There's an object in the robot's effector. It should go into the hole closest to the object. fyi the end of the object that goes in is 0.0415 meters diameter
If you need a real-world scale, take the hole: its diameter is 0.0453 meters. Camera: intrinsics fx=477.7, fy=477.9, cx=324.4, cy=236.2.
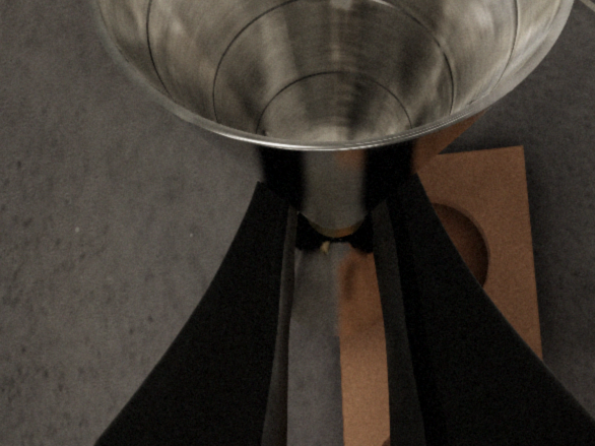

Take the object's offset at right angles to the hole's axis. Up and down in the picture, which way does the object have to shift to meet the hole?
Up

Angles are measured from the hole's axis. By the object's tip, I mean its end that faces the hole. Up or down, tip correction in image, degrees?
Up 14°

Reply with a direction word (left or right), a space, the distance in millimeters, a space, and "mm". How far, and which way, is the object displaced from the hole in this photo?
left 25.4 mm

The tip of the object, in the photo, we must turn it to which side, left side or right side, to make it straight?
right
